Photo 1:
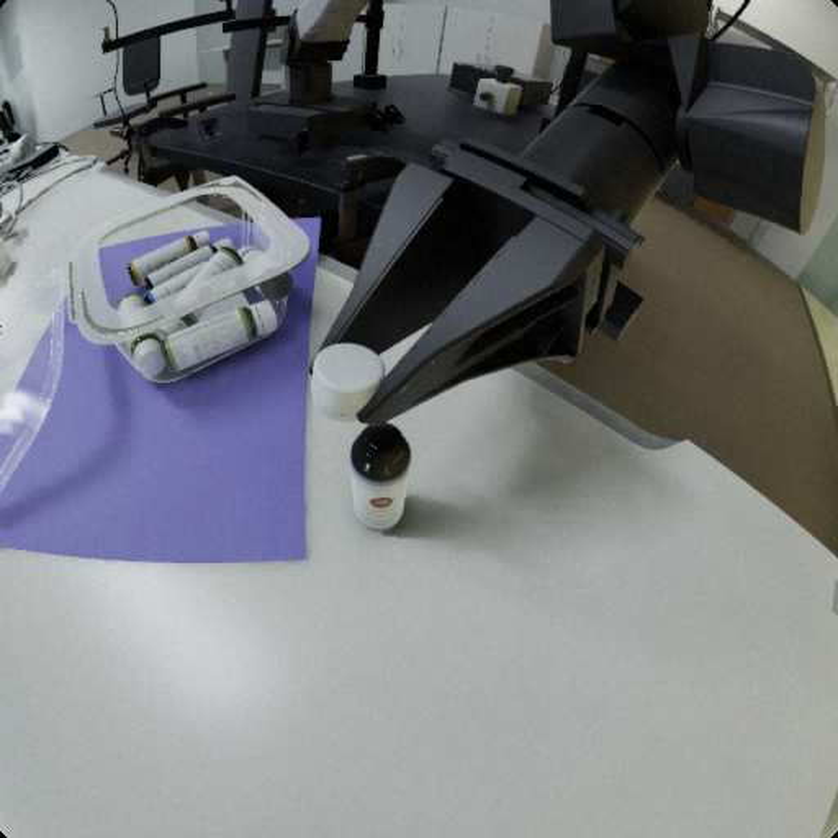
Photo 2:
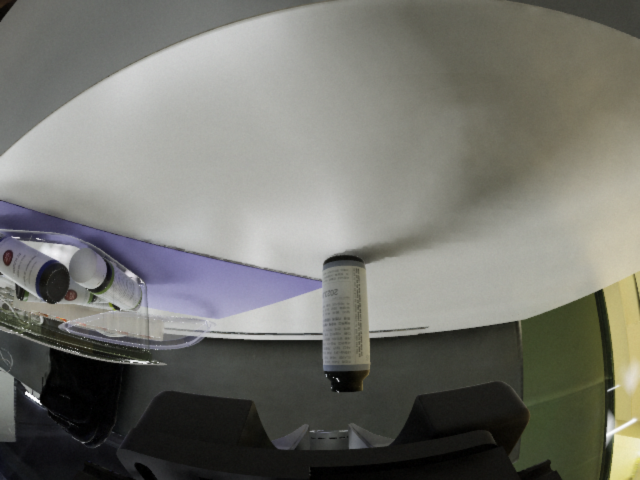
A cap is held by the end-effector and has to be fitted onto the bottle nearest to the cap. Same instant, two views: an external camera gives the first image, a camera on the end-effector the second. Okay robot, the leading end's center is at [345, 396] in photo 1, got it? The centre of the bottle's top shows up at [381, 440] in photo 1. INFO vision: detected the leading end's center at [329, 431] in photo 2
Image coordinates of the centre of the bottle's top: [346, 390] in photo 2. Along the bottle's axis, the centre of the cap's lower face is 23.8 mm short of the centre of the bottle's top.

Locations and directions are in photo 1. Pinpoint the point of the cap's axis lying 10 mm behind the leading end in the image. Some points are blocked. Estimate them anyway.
[348, 373]

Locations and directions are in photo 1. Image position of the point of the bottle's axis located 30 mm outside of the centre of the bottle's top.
[384, 388]

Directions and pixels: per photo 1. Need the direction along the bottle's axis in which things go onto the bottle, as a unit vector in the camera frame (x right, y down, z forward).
[-0.10, 0.56, 0.82]

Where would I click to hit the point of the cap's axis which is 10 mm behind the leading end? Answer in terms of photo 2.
[329, 448]

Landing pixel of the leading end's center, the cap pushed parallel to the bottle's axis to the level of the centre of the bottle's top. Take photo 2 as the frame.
[328, 389]

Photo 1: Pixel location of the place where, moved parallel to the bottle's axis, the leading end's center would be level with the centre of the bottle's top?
[348, 437]

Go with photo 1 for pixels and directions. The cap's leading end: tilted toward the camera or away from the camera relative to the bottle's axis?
toward

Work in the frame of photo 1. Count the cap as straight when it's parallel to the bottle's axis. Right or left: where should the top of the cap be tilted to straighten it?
left

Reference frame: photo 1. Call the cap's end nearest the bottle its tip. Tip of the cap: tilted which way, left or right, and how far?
8° to the left

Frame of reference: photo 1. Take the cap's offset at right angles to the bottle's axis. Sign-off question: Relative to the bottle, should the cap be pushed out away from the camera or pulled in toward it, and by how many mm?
In toward the camera, 1.6 mm

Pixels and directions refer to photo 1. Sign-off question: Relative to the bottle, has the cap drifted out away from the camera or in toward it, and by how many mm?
Out away from the camera, 1.6 mm
